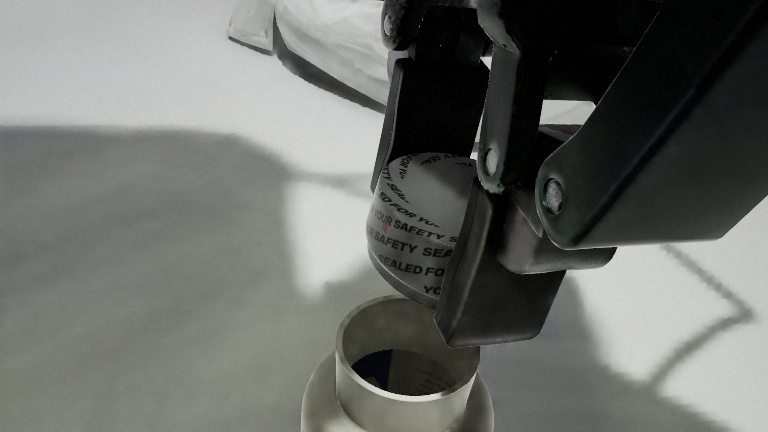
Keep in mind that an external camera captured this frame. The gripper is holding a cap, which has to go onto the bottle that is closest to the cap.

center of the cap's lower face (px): (445, 261)
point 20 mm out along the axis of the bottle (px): (419, 275)
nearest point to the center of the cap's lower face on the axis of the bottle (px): (415, 296)

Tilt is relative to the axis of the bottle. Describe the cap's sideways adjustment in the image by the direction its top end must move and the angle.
Left, 8°
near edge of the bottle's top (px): (398, 399)

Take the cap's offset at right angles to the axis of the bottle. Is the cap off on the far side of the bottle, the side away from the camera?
Yes

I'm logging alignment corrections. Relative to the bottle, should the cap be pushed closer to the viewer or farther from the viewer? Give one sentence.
It should be pushed closer to the viewer.
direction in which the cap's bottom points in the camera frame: [-0.23, 0.81, 0.54]
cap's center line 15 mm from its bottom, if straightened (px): (455, 208)
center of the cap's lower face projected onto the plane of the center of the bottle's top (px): (437, 306)

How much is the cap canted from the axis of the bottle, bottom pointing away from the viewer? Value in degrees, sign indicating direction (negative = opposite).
-4

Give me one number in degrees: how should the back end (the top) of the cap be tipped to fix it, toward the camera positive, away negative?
+4°
